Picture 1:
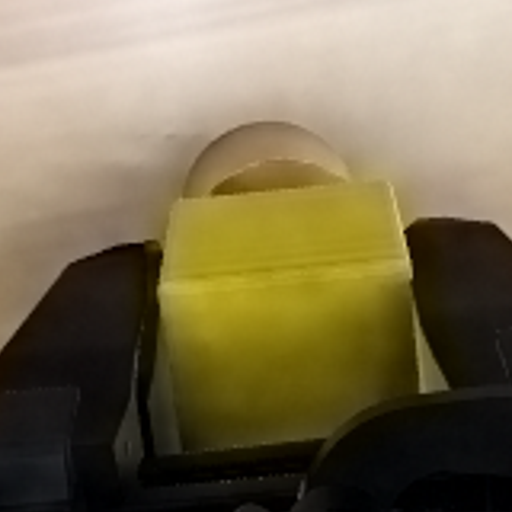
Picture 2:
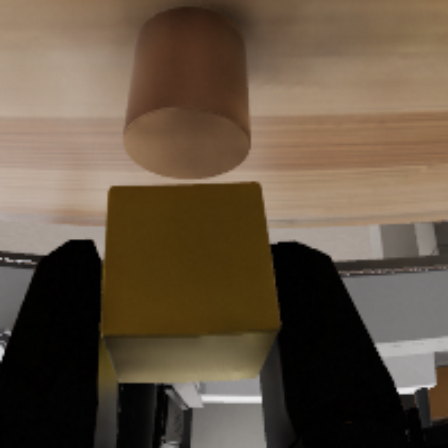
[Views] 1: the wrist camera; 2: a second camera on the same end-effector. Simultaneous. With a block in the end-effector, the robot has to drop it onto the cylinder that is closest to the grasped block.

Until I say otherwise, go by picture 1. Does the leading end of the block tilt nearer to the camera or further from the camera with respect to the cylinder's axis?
nearer
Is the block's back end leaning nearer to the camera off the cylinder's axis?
no
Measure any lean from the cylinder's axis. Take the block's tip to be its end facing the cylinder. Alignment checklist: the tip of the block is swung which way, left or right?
right
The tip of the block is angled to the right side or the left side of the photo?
It is angled to the right side.
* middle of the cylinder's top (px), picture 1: [282, 257]
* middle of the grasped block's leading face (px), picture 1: [291, 295]
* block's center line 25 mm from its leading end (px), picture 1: [295, 381]
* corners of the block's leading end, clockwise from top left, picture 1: [170, 198], [390, 175], [407, 386], [198, 406]
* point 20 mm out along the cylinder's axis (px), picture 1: [294, 299]
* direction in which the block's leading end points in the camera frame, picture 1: [0.04, -0.26, 0.96]
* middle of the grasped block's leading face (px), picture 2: [184, 224]
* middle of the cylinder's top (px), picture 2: [186, 148]
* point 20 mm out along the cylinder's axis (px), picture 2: [183, 231]
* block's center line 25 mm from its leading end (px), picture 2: [188, 343]
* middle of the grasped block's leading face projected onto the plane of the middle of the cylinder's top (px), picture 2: [187, 148]
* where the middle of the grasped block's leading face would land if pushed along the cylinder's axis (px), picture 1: [281, 257]
